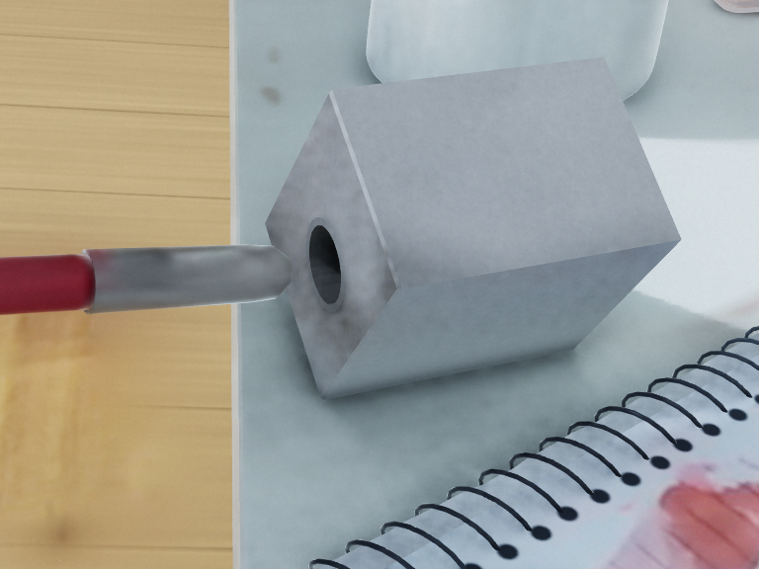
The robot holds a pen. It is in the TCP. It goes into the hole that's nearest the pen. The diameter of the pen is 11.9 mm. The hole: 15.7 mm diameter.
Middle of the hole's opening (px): x=324, y=265
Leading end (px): x=289, y=271
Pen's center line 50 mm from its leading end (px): x=35, y=284
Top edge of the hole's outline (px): x=318, y=225
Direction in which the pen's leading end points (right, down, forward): [0.88, -0.05, 0.46]
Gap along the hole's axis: 7.2 mm
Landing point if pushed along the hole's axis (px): x=323, y=265
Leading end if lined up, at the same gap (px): x=290, y=270
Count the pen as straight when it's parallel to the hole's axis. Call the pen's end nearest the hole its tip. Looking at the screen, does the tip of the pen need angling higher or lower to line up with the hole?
Higher
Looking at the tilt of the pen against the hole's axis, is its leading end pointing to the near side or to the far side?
Far side
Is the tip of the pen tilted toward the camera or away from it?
away
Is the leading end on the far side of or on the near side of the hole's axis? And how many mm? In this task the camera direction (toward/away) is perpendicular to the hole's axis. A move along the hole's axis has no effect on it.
Far side, 0.6 mm
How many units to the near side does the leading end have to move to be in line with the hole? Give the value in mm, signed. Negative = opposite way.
0.6
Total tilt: 7°
